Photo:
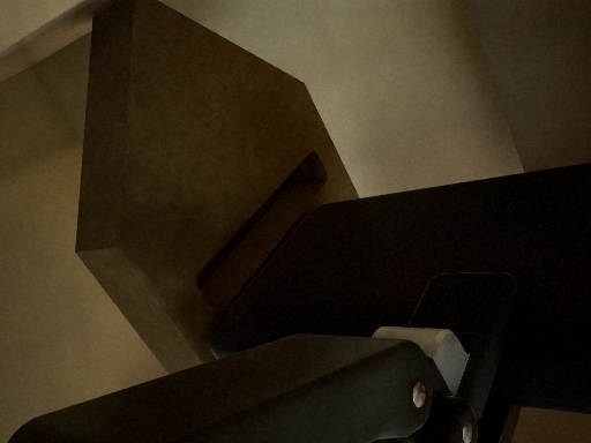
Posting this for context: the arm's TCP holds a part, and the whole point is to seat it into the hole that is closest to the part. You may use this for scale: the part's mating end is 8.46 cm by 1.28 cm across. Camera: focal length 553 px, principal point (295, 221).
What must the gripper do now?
Move the part 0.021 m toward the top of the picture and 0.006 m to the far side. Then push it straight in.

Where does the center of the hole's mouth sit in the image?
(271, 222)

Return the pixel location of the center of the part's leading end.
(270, 276)

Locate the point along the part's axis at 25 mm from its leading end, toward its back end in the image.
(320, 274)

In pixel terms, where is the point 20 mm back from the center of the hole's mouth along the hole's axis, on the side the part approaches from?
(310, 218)

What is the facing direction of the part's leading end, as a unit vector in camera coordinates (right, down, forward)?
[-0.74, 0.10, 0.66]

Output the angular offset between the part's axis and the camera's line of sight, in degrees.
45

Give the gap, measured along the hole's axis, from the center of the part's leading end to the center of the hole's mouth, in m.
0.003

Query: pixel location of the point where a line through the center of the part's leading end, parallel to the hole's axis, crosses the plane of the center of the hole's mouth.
(264, 277)
